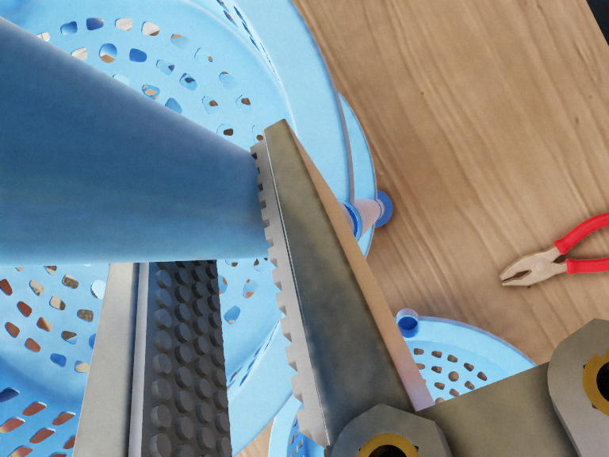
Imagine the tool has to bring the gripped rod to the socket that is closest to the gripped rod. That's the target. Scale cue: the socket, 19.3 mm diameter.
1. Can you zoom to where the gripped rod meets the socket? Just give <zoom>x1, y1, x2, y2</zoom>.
<zoom>290, 180, 390, 280</zoom>
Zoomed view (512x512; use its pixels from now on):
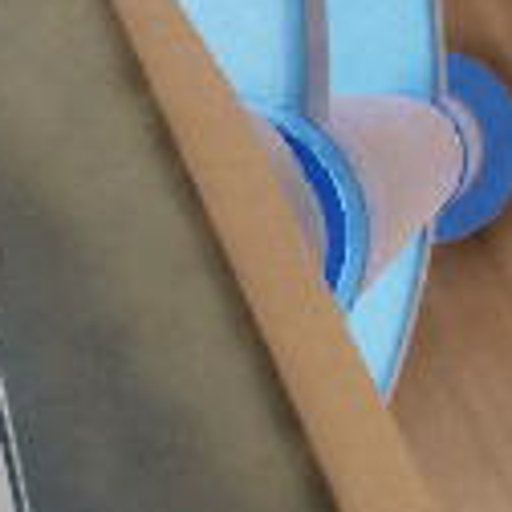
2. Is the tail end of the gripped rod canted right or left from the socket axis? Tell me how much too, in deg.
Can't tell exactly from this view: somewhere between 31 degrees left and 0 degrees. I'd look again from closer, or from another side.
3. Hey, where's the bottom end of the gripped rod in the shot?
[217, 246]
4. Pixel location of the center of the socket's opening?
[221, 237]
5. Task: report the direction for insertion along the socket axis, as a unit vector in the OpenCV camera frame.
[0.18, -0.06, 0.98]
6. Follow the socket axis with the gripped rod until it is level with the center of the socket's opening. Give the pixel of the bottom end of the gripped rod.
[223, 243]
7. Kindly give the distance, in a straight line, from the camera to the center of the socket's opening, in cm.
20.2 cm
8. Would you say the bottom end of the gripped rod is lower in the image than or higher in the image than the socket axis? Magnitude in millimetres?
0 mm
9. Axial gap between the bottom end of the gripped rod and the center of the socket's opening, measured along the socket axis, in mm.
Unclear from nearly end-on: probably 0 to 21 mm. A look from the side would settle it.
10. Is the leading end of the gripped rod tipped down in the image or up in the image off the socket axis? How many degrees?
Hard to tell from this view: probably between 1 degree up and 31 degrees down. I'd look again from closer, or from another side.
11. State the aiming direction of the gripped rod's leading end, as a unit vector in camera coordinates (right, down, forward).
[0.25, 0.05, 0.97]
